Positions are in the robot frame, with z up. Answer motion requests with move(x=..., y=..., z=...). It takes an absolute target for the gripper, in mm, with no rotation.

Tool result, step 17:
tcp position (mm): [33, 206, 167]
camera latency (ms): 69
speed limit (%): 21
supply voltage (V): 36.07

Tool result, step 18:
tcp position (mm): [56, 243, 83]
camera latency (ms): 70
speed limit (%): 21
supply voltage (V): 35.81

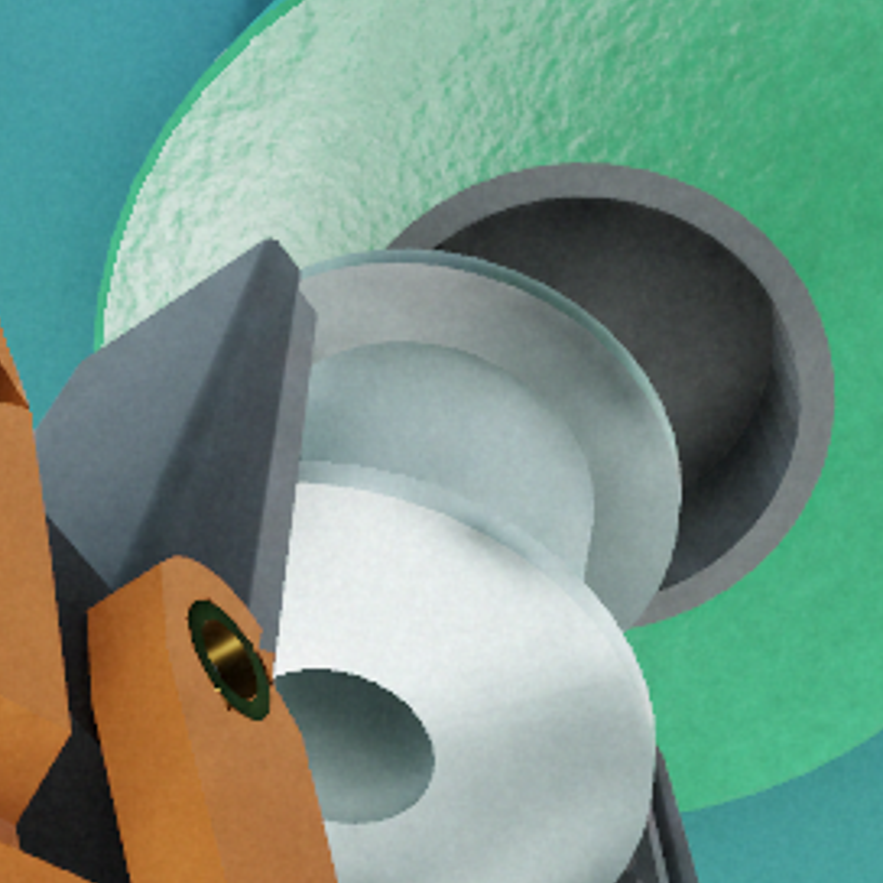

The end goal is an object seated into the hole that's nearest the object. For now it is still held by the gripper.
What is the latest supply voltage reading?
35.81 V
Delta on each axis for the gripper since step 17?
[23, 37, -84]
